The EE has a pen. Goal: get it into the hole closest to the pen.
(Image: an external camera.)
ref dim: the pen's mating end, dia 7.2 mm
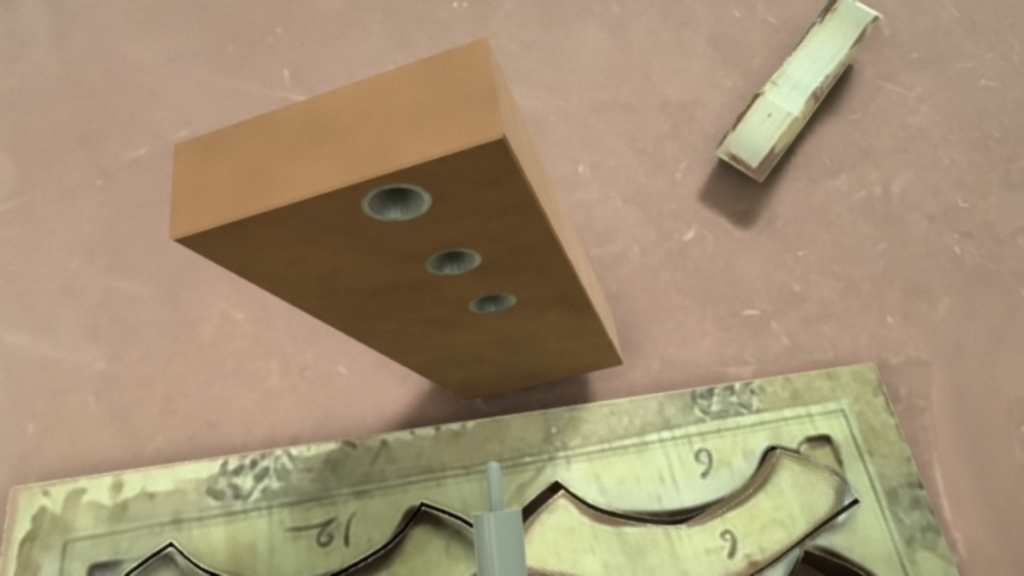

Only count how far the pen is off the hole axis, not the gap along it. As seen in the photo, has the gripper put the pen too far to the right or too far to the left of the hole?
It has put it too far to the right.
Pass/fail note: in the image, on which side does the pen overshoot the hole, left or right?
Right
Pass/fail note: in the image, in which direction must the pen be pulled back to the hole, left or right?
Left
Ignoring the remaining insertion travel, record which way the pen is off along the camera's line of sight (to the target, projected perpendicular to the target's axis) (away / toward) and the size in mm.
Toward, 2.0 mm
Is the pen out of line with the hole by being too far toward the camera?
Yes
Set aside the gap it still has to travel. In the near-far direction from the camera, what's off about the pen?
It's too near the camera.
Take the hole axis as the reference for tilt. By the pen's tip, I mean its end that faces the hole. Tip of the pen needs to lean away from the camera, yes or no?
Yes
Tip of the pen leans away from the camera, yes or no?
No
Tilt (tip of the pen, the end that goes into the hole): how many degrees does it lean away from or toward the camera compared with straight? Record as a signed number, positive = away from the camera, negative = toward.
-9°
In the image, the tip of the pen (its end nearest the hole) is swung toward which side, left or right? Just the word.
right
